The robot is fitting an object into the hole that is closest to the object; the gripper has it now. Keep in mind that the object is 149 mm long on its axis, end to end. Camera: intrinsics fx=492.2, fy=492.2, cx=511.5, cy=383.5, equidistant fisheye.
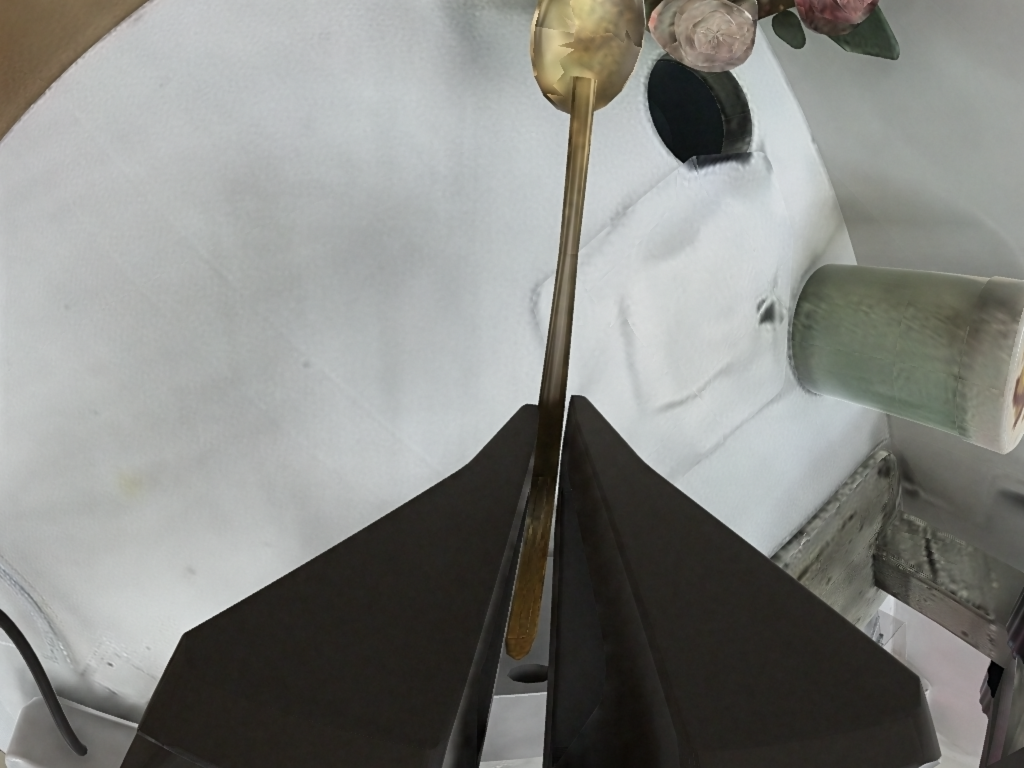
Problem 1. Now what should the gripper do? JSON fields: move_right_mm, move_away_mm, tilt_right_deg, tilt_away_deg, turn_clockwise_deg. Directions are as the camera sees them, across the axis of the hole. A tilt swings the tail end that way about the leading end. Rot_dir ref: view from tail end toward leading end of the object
{"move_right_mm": 4.4, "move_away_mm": 0.2, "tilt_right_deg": 0, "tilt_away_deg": 9, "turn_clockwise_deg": 0}
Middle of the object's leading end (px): (517, 657)
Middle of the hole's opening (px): (531, 673)
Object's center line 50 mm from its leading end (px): (539, 503)
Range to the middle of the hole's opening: 13.7 cm
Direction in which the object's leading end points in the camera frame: [-0.08, 0.93, 0.35]
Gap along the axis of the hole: 5.2 mm
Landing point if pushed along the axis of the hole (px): (515, 671)
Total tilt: 9 degrees
